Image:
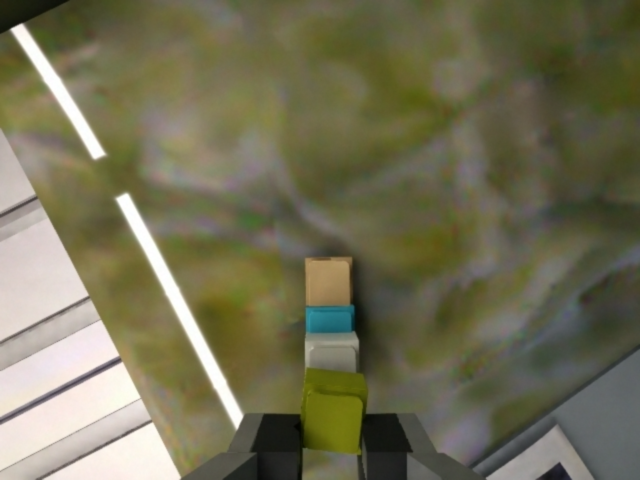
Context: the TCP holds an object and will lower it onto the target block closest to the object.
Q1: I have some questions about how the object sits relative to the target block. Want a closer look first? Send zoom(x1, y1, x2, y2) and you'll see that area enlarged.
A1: zoom(280, 300, 440, 460)
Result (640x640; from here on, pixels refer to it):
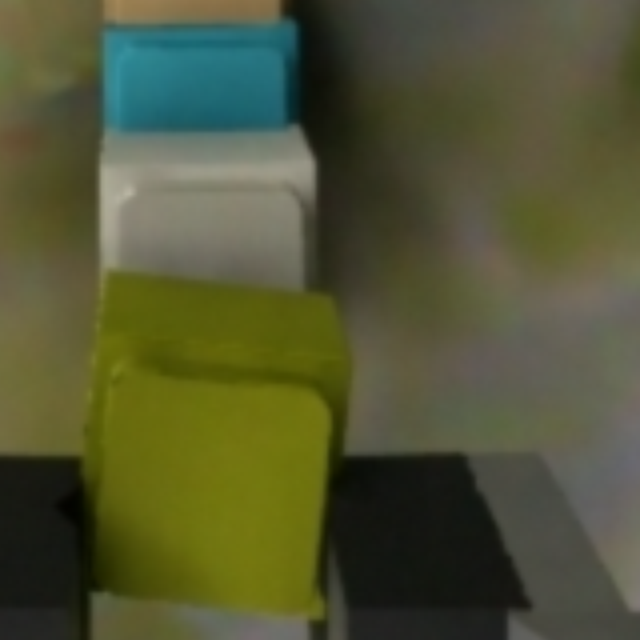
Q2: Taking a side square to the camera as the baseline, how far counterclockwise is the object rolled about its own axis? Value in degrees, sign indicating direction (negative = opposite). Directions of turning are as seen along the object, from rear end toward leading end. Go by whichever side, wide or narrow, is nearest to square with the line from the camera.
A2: -10
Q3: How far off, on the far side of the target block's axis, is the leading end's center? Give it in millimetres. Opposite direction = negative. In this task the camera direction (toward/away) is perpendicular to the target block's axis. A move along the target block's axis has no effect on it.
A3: 2.3
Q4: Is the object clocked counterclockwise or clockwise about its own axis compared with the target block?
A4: clockwise
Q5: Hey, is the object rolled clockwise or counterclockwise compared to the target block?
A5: clockwise
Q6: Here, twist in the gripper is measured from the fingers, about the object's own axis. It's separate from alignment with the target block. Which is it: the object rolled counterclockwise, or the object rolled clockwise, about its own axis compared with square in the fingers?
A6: clockwise
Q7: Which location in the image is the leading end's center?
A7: [205, 395]
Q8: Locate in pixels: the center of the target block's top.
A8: [212, 339]
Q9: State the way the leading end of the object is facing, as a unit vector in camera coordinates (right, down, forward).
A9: [0.01, 0.01, 1.00]
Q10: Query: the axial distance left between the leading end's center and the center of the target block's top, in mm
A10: 3.1 mm
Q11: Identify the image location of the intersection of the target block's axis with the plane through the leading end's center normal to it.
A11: [214, 361]
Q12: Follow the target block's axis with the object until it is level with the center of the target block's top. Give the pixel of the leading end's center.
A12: [203, 372]
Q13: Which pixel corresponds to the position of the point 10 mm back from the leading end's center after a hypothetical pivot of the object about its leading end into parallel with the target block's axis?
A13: [213, 480]
